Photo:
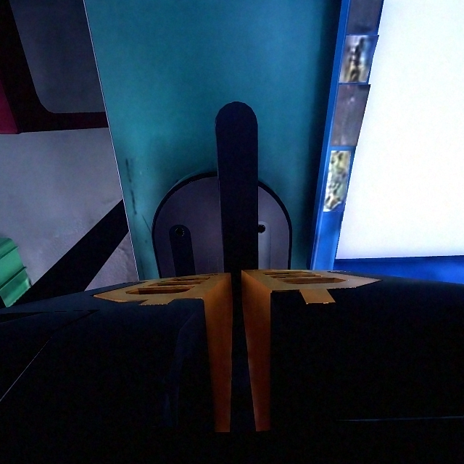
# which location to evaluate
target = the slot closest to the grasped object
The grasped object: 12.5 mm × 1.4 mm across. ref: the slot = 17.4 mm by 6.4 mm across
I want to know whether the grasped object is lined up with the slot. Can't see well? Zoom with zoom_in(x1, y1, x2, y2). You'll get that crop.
zoom_in(170, 320, 300, 450)
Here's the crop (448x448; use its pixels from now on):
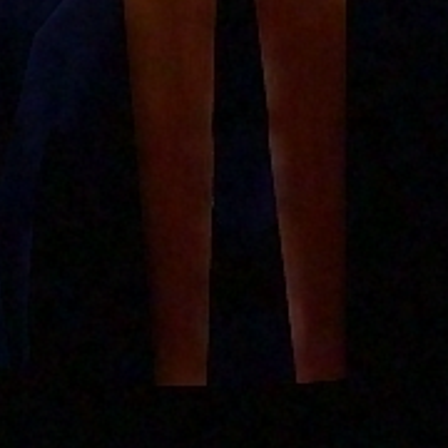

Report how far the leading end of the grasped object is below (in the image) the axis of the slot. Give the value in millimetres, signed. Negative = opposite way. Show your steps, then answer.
Leading end at (260, 226), slot at (264, 281)
Gap along the axis ≈ 11.1 mm
Pushed straight in, it lands at (260, 240)
Its miss has a component of 41.0 px up in the image
Scale that way ≈ 8.34 px/mm
Offset = 41.0 / 8.34 = 4.9 mm
Answer: -4.9

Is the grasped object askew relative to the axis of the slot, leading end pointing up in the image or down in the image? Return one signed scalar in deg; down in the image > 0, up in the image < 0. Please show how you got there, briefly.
Leading end at (260, 226)
30 mm back along its center line: (254, 55)
If it were straight, that would be at (260, 176)
The difference has a component of 129.1 px up in the image
At about 9.47 px/mm, that's 129.1 / 9.47 = 13.6 mm
Its rear end leans asin(13.6 / 30) = 27° that way, so its leading end points down in the image
Answer: 27

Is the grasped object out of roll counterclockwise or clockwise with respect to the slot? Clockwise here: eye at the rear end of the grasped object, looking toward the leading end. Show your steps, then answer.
Across its leading end, its midline runs from (231, 234) to (289, 218)
Matched to the slot, that would run from (230, 227) to (290, 225)
So it's rolled about 14° counterclockwise
Answer: Counterclockwise

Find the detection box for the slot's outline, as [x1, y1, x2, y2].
[201, 252, 330, 310]

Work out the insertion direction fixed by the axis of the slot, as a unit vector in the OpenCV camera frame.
[0.04, 0.62, 0.78]

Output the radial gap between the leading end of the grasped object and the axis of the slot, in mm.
4.9
